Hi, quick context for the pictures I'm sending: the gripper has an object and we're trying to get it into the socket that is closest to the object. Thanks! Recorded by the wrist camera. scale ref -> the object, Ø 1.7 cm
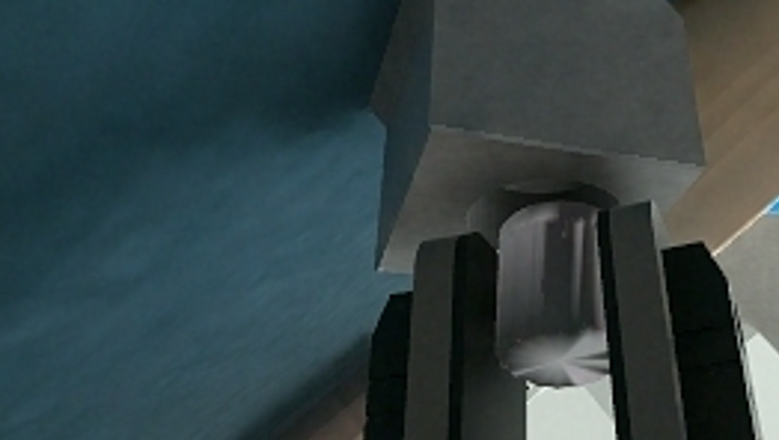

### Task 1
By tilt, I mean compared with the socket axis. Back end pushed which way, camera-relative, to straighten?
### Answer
Away from the camera.

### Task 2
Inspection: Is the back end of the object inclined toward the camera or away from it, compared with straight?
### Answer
The back end is inclined 10.0° toward the camera.

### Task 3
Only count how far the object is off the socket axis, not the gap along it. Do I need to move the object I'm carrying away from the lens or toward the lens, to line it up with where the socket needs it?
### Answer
I need to move it away from the lens.

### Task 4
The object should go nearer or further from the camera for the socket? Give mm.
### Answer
Further, 3.3 mm.

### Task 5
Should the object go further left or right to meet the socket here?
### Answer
left

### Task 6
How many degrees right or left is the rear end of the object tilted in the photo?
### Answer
3.5° left.
